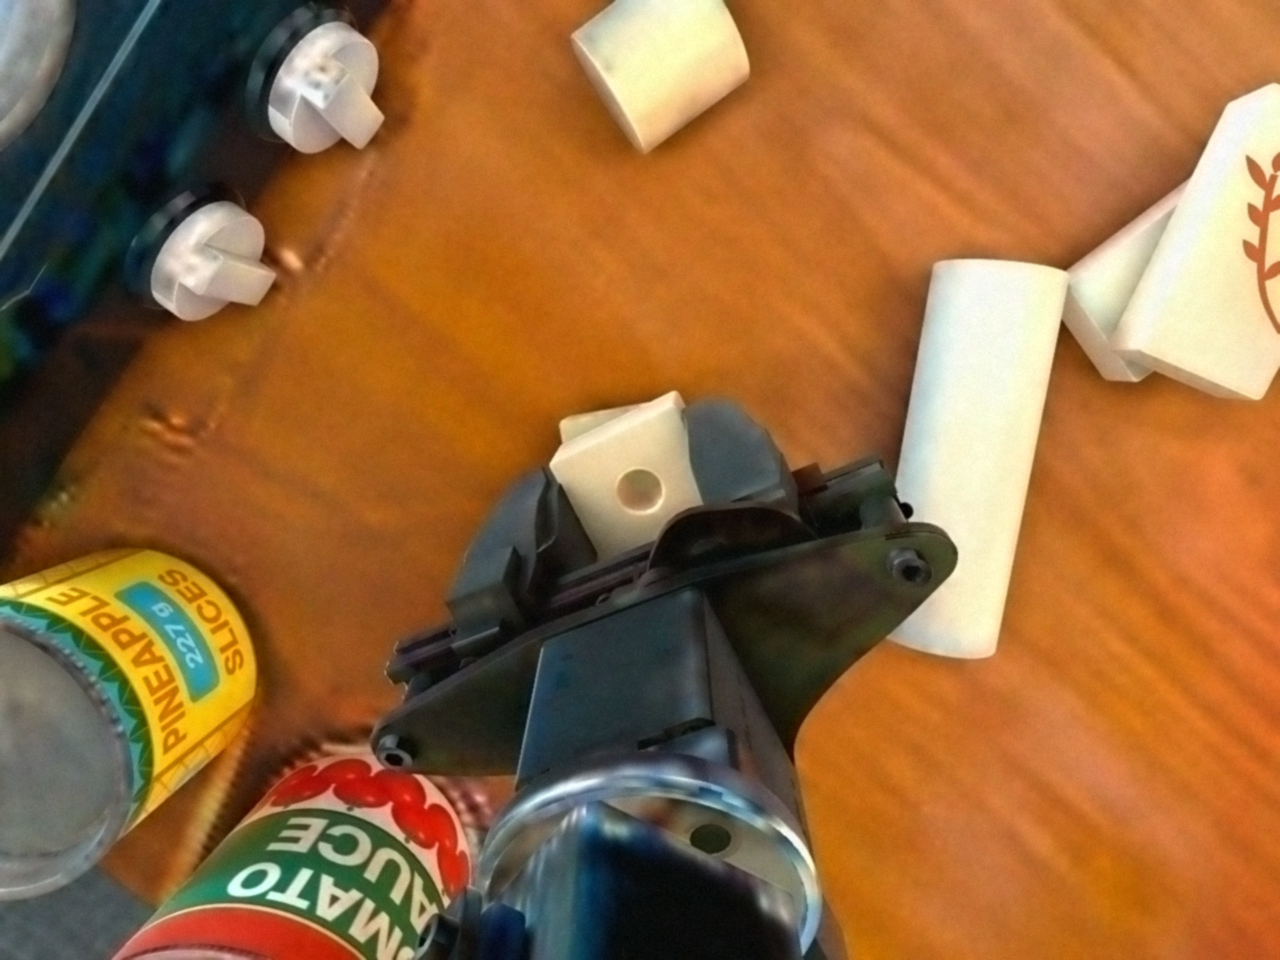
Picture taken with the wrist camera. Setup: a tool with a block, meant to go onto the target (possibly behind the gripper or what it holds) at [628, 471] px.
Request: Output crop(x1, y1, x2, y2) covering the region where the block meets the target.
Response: crop(500, 270, 800, 570)
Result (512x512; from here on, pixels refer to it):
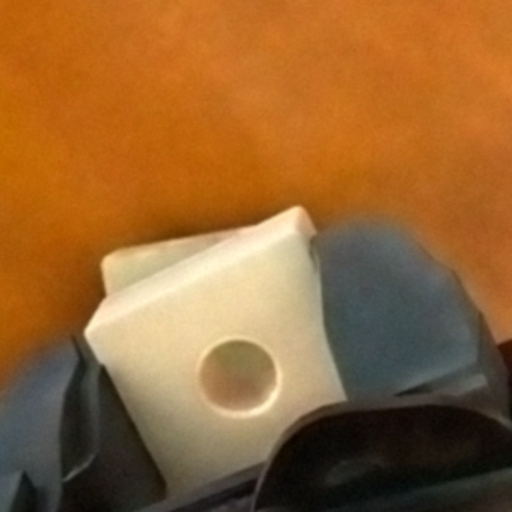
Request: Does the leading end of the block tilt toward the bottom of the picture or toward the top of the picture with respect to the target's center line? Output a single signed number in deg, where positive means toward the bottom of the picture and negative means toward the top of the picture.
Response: -10
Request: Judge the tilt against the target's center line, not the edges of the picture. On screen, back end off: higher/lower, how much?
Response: Lower, 10°
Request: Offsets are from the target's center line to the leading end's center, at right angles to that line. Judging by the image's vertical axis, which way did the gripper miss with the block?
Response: Up
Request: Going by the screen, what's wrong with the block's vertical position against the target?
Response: It's high
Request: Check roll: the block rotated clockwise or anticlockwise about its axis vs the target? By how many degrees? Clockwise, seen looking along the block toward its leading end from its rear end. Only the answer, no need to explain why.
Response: Anticlockwise, 17 deg
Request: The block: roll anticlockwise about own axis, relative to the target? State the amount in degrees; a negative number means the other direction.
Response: 17
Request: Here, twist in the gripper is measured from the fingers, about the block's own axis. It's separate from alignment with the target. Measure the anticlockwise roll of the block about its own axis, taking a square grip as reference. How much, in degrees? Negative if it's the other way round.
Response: 3
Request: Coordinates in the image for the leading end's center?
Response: (248, 344)
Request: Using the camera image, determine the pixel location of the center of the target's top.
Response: (218, 343)
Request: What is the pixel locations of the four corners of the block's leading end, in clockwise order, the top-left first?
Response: (99, 300), (302, 201), (396, 389), (198, 478)
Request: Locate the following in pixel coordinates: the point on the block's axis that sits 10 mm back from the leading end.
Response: (242, 368)
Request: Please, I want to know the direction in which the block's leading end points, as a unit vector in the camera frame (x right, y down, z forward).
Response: [0.08, -0.32, 0.94]
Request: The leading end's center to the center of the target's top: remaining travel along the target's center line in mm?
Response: Hard to tell from nearly end-on: probably 0 to 15 mm. A look from the side would help.
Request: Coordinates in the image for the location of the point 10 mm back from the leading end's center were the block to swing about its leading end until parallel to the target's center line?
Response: (246, 355)
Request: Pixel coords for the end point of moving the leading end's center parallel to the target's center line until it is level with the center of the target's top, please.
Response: (249, 338)
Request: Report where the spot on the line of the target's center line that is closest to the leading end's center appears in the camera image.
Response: (216, 349)
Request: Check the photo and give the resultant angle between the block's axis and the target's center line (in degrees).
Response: 11 deg
